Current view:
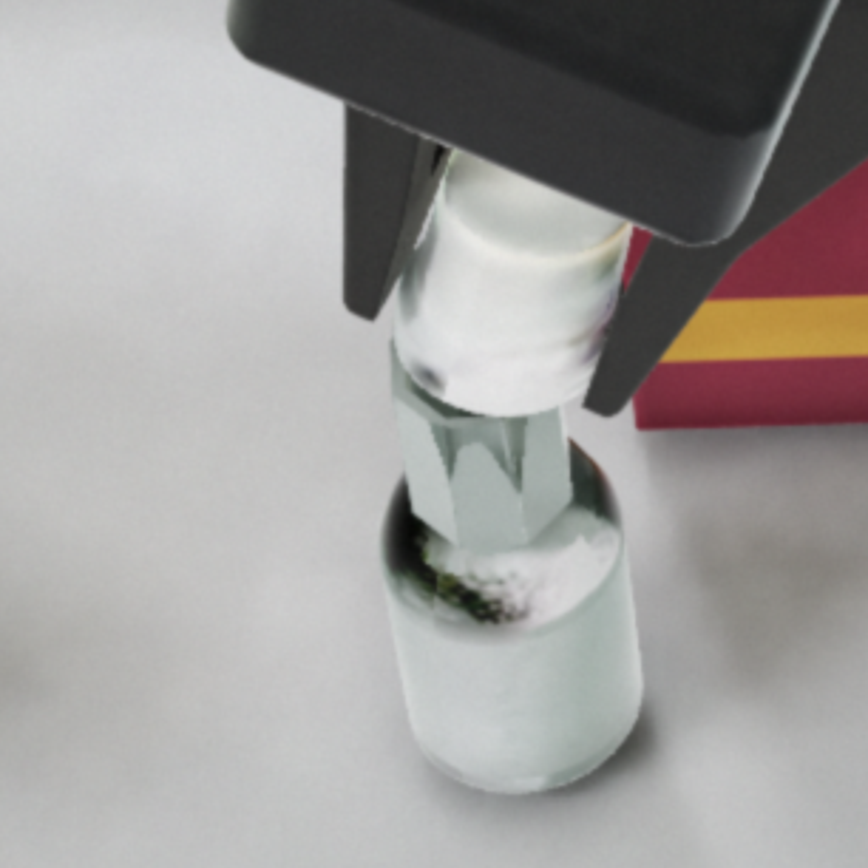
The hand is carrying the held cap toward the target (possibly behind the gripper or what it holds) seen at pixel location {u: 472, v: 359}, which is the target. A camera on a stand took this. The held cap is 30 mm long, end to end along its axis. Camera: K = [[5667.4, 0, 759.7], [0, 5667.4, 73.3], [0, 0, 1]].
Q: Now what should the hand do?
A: Tilt the held cap's top 11° left and 5° farther from the camera, pivoting on its lower end. Shift the held cap 3.4 mm left and 0.8 mm farther from the camera. Then slide it straight on.
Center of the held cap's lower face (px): (503, 329)
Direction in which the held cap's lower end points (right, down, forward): [-0.17, 0.51, 0.84]
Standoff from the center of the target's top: 5.8 mm
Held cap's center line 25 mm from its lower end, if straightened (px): (482, 188)
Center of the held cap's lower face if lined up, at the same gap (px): (468, 328)
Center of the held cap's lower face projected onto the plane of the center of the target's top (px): (507, 360)
